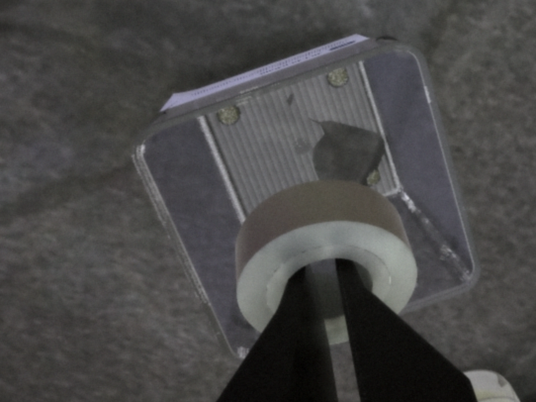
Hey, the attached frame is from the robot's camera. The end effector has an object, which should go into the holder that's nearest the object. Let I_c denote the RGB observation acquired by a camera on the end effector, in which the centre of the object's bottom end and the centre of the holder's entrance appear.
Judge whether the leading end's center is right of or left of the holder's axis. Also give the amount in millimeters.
2.0 mm left

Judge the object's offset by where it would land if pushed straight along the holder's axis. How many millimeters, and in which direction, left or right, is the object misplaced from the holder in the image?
2.0 mm, left

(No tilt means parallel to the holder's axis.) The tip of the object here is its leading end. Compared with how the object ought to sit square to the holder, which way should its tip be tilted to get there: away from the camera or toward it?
Away from the camera
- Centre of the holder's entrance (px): [319, 216]
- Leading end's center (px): [320, 244]
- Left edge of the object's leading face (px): [238, 262]
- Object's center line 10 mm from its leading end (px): [324, 267]
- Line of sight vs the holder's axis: 27°
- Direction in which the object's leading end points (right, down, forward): [-0.14, -0.58, 0.80]

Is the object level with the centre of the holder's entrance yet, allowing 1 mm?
No
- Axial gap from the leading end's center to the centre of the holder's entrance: 19.5 mm
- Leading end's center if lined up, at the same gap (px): [326, 243]
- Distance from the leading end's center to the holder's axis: 2.0 mm
